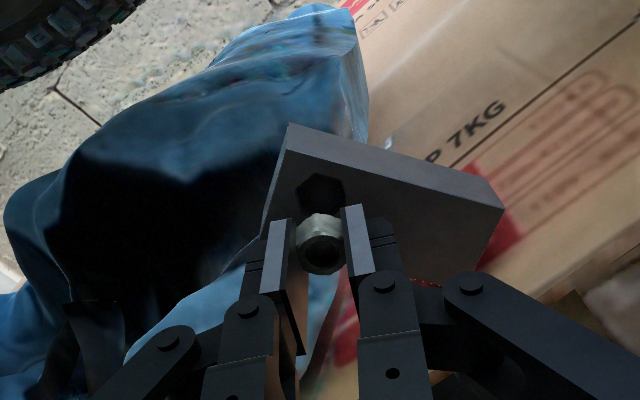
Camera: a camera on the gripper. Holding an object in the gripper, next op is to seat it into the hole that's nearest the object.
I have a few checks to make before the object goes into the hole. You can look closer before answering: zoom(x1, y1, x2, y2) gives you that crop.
zoom(230, 170, 380, 320)
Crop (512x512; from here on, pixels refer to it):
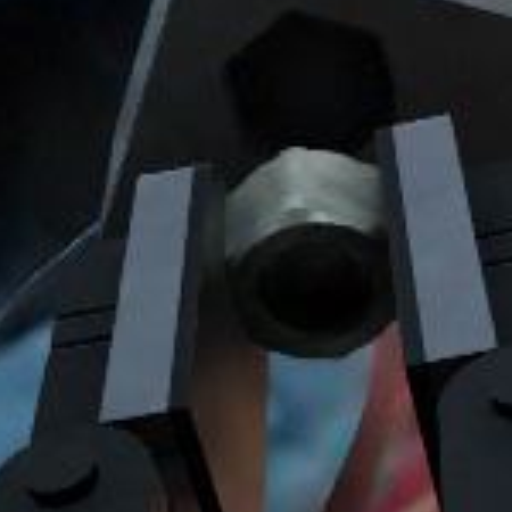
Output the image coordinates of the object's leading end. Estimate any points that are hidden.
(312, 218)
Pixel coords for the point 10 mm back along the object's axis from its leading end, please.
(316, 285)
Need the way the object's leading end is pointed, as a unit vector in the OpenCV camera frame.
[-0.03, -0.52, 0.85]
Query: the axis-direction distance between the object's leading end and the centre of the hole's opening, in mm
28.5
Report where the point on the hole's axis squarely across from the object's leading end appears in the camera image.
(314, 236)
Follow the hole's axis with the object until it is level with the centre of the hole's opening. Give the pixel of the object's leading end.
(307, 78)
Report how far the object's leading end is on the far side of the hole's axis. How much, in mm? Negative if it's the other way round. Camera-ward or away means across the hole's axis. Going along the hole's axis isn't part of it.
-1.9
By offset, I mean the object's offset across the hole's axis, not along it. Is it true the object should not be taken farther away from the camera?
No
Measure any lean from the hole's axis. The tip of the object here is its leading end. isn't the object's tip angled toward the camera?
yes
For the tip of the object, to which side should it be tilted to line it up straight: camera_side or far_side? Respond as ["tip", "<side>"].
["tip", "far_side"]
